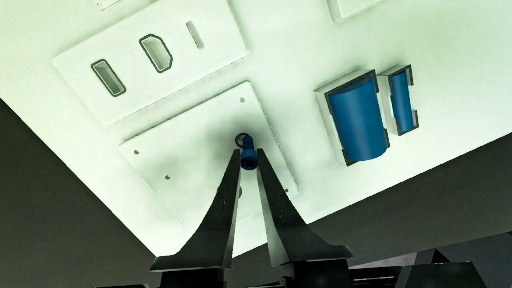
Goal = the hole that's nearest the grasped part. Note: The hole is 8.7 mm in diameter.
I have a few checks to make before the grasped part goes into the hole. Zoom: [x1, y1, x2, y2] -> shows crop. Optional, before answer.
[190, 110, 290, 210]
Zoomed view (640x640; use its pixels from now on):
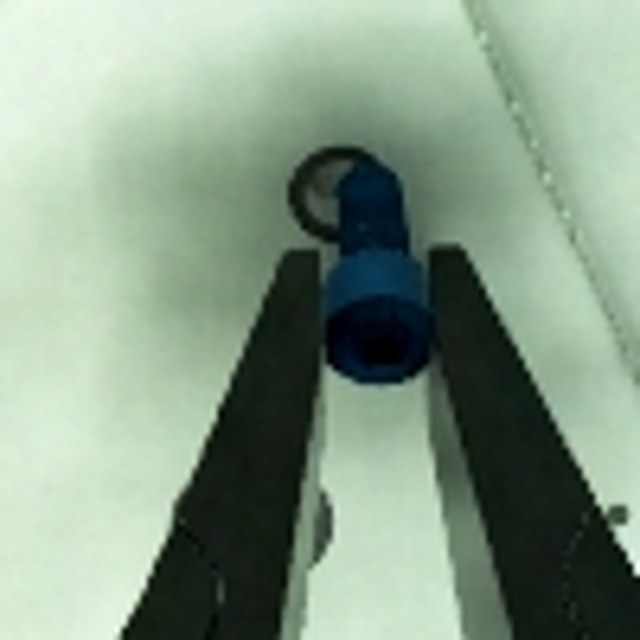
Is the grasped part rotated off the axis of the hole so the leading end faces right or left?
Right
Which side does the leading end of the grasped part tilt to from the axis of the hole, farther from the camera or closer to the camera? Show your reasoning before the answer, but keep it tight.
If it were straight, the grasped part would be seen about 20° from end-on
It's seen about 33° from end-on
Its rear end leans 33 - 20 = 13° farther from the camera, so its leading end points closer to the camera
Final answer: Closer
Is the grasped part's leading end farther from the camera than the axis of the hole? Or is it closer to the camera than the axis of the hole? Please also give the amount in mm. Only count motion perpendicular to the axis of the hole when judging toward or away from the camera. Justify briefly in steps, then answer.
Leading end at [368, 190], hole at [340, 195]
Gap along the axis ≈ 2.0 mm
Pushed straight in, it lands at [367, 184]
Its miss has a component of 5.1 px closer to the camera
Scale that way ≈ 7.55 px/mm
Offset = 5.1 / 7.55 = 0.7 mm
Final answer: 0.7 mm closer
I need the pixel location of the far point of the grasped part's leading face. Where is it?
[374, 217]
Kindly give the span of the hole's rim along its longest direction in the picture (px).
71
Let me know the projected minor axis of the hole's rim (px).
66
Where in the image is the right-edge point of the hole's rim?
[375, 188]
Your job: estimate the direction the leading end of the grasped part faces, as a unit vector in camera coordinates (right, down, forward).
[-0.07, -0.56, 0.82]
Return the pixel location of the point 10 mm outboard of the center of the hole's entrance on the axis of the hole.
[345, 223]
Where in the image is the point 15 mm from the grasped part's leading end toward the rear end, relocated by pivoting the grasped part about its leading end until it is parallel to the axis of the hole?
[379, 234]
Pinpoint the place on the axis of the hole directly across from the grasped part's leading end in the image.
[341, 200]
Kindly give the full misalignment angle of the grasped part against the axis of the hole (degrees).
14
